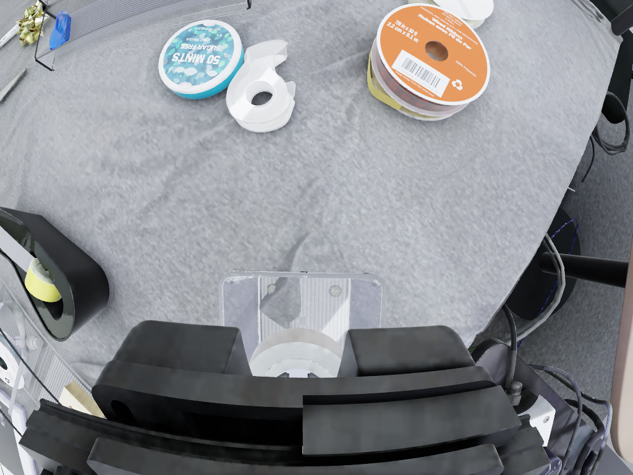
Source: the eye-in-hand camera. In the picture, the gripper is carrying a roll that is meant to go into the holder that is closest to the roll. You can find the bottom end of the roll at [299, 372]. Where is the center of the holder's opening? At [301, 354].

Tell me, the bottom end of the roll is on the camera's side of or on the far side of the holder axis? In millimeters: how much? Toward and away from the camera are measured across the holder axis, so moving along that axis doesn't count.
far side, 0.5 mm

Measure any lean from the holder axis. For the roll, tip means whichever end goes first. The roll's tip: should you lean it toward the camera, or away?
away

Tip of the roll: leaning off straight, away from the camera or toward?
Toward

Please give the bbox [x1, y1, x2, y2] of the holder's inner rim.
[221, 275, 383, 417]

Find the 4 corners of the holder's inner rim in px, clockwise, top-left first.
[221, 275], [383, 278], [372, 417], [229, 413]

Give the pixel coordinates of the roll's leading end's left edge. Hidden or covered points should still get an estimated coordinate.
[249, 367]

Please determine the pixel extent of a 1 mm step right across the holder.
1.7

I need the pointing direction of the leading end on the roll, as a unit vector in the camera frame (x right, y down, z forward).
[-0.01, -0.10, 0.99]

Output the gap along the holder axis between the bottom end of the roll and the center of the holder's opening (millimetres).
24.7 mm

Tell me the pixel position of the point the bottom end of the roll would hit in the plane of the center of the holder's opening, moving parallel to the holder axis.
[300, 355]
